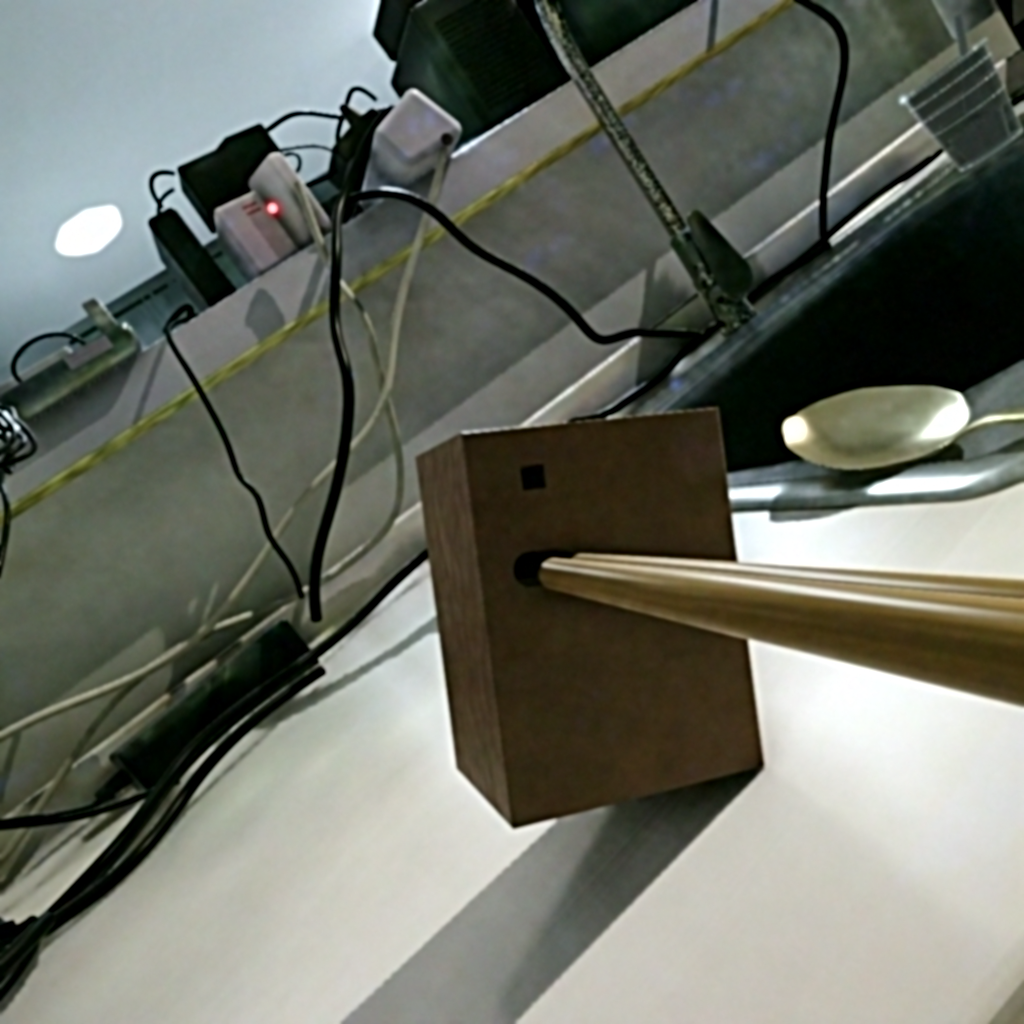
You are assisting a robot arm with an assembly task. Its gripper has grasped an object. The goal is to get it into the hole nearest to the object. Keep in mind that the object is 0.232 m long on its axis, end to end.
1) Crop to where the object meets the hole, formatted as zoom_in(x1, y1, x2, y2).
zoom_in(480, 470, 680, 670)
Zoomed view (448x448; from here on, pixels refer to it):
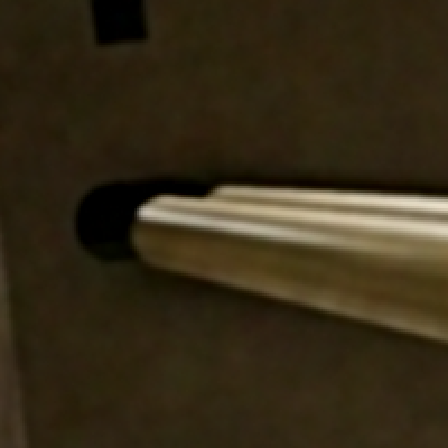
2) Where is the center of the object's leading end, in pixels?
(193, 226)
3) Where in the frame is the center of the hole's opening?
(145, 217)
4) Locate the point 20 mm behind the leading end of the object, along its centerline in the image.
(302, 242)
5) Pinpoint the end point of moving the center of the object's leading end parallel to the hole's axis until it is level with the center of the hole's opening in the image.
(154, 223)
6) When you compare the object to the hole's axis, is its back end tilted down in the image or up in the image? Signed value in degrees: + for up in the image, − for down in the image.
-1
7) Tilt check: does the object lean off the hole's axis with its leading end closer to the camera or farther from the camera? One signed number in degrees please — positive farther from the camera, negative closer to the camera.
0
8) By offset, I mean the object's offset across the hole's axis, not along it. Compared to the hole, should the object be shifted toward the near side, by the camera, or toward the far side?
Toward the near side, 0.8 mm.
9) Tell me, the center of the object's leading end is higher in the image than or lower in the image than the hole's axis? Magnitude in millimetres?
0.4 mm lower
